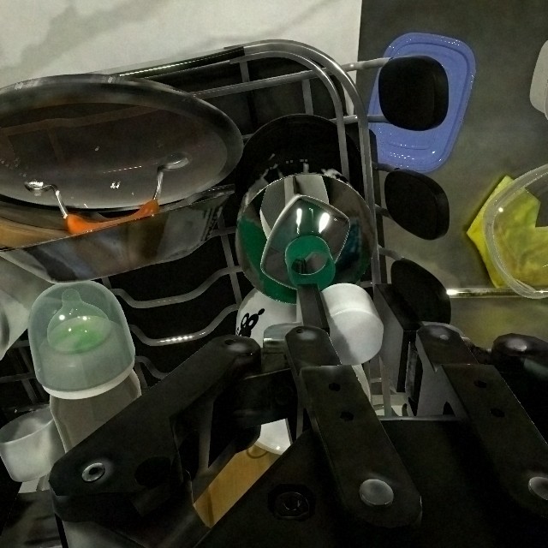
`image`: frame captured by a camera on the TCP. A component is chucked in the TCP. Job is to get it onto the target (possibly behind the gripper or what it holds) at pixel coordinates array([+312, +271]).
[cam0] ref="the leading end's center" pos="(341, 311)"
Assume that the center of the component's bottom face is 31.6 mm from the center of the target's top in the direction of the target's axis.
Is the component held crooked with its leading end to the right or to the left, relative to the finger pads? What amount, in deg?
left, 1 degree
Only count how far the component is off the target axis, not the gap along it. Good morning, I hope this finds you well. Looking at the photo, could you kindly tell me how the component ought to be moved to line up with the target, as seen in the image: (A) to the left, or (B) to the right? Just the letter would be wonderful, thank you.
A
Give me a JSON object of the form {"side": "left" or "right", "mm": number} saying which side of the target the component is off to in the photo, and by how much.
{"side": "right", "mm": 6.5}
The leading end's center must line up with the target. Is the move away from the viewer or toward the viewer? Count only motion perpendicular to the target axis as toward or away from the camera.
toward
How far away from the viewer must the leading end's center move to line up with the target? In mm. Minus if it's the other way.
-3.5
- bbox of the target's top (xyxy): [288, 249, 335, 292]
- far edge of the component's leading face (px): (349, 336)
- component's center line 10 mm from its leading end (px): (346, 326)
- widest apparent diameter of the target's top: 48 px
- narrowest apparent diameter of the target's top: 42 px
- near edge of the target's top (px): (305, 250)
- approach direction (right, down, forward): [-0.04, -0.43, 0.90]
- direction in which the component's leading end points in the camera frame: [-0.05, -0.44, 0.89]
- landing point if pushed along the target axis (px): (328, 274)
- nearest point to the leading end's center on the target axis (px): (321, 308)
